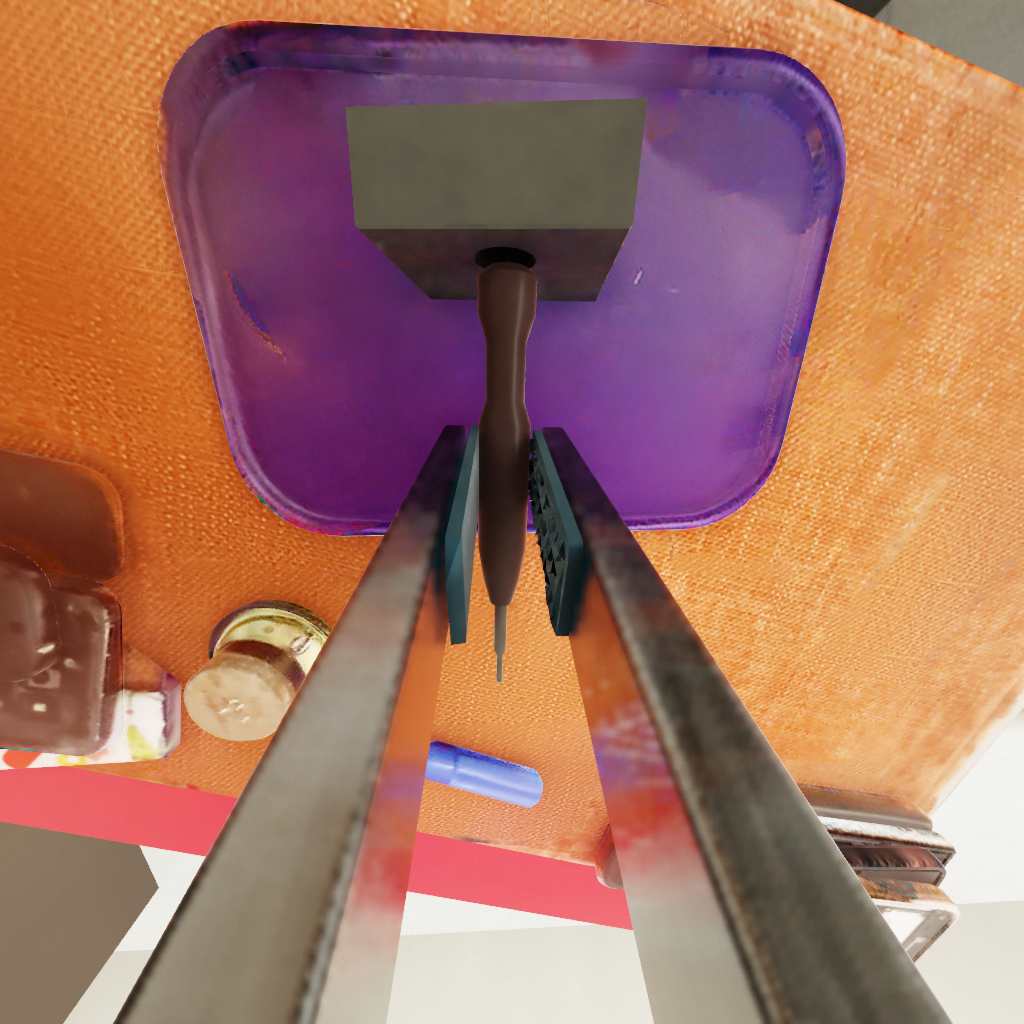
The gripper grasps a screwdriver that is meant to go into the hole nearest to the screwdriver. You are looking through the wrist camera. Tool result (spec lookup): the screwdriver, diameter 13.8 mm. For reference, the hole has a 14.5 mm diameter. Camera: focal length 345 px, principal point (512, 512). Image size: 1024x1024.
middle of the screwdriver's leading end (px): (507, 270)
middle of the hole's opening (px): (505, 260)
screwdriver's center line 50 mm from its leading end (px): (503, 481)
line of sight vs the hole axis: 71°
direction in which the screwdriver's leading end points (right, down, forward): [0.03, -0.96, -0.29]
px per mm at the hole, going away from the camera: 1.7
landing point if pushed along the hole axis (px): (508, 257)
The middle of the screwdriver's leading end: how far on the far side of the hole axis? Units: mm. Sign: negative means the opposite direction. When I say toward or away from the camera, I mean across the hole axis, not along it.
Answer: -1.8
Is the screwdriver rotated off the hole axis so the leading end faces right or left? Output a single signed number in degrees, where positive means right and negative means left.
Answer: -1
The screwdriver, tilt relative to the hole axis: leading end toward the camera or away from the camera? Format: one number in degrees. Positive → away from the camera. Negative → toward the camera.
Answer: 0
